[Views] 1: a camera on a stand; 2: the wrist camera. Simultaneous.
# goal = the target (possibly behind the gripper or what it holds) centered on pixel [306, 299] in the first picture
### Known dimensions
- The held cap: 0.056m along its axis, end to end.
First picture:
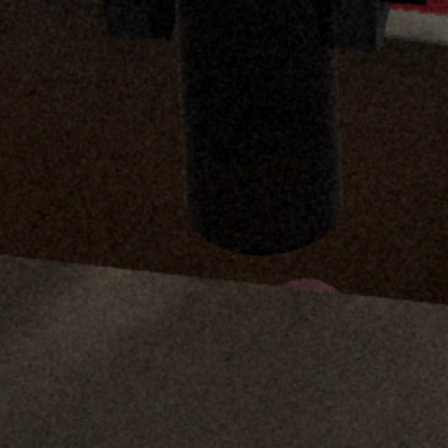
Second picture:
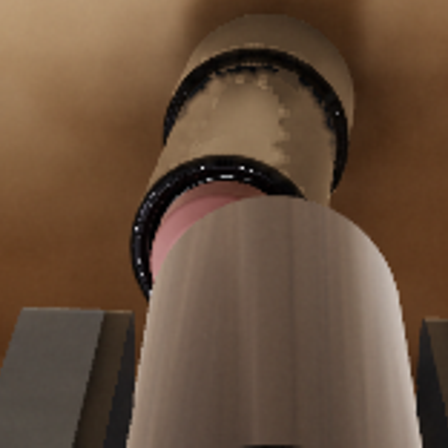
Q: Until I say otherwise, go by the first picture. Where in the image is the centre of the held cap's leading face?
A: [264, 203]

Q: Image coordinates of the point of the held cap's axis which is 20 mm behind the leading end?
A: [257, 73]

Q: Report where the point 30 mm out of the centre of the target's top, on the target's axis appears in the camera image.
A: [313, 108]

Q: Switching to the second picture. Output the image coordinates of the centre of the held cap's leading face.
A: [274, 319]

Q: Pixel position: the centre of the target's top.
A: [218, 272]

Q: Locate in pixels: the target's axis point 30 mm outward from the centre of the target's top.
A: [182, 387]

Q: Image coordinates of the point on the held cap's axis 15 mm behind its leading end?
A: [274, 380]

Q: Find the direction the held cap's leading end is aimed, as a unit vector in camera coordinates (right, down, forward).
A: [0.03, -0.08, 1.00]

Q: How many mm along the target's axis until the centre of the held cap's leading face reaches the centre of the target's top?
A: 15 mm

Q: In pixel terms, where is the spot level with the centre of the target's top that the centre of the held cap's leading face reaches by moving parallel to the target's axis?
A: [285, 265]

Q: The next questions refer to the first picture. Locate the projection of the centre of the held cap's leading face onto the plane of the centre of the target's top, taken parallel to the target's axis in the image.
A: [261, 299]

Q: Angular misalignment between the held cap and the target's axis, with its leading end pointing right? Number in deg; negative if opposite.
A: 3

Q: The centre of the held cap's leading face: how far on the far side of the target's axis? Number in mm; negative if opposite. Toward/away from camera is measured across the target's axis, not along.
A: 0

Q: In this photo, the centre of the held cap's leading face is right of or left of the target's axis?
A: Left
